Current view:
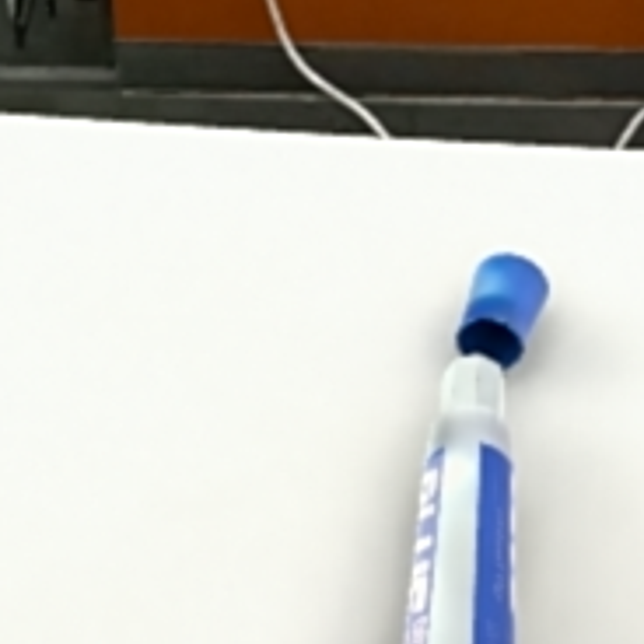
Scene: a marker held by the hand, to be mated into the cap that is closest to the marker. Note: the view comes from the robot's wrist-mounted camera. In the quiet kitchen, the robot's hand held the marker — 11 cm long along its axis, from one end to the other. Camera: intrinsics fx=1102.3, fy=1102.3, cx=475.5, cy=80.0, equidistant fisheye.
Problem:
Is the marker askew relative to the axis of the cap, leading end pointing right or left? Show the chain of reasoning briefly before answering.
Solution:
Leading end at [473, 379]
50 mm back along its center line: [464, 546]
If it were straight, that would be at [406, 554]
The difference has a component of 51.2 px right
At about 5.73 px/mm, that's 51.2 / 5.73 = 8.9 mm
Its rear end leans asin(8.9 / 50) = 10° that way, so its leading end points left
Final answer: left

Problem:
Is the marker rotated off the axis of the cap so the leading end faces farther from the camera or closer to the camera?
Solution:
farther

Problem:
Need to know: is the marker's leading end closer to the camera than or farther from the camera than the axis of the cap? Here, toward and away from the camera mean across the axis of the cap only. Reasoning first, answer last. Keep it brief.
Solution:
Leading end at [473, 379], cap at [489, 344]
Gap along the axis ≈ 17.1 mm
Pushed straight in, it lands at [492, 331]
Its miss has a component of 13.1 px closer to the camera
Scale that way ≈ 3.4 px/mm
Offset = 13.1 / 3.4 = 3.9 mm
Final answer: closer

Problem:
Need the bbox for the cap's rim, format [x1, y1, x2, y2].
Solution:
[458, 318, 520, 368]

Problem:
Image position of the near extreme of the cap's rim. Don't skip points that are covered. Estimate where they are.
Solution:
[498, 320]

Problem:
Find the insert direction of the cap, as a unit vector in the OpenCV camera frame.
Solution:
[0.23, -0.41, 0.88]
